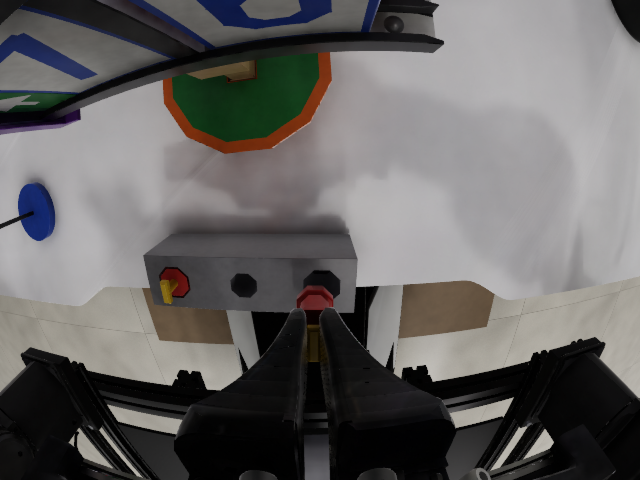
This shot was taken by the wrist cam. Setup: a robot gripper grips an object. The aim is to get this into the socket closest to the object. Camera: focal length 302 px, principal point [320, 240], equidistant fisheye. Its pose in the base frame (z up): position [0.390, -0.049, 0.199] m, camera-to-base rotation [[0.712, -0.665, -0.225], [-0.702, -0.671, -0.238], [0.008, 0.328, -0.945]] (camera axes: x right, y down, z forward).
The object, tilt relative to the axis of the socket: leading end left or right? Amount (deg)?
0 degrees
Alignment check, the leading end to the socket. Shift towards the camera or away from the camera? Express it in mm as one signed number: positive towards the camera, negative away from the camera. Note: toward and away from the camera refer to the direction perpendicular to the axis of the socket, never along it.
+1.7
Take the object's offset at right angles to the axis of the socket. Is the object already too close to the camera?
No
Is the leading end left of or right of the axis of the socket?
left
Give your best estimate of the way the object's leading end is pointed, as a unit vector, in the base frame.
[-0.16, -0.16, -0.97]
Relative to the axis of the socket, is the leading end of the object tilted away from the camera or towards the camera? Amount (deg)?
away, 13 degrees
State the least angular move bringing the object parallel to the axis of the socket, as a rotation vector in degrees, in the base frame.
[9, -9, 0]
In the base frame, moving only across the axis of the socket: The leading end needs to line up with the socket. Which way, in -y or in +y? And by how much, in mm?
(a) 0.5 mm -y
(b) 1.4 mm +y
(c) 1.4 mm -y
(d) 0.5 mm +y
c
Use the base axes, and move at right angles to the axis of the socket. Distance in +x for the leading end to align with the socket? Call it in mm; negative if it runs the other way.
+3.9
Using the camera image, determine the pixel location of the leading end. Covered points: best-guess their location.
[314, 302]
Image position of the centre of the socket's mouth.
[321, 287]
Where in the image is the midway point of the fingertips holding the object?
[313, 328]
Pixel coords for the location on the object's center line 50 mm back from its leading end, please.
[314, 341]
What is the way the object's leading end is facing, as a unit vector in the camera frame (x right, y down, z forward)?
[-0.01, -0.11, 0.99]
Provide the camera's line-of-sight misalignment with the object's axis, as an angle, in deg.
18 degrees
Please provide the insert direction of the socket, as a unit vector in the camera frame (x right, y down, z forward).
[-0.01, -0.33, 0.94]
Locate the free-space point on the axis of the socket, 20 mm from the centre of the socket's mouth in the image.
[322, 305]
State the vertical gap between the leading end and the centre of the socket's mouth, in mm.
13.9 mm
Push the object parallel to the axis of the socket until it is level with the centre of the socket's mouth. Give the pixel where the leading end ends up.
[315, 289]
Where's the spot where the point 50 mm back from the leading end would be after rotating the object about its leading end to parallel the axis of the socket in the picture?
[314, 364]
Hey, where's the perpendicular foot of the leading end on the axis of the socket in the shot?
[322, 299]
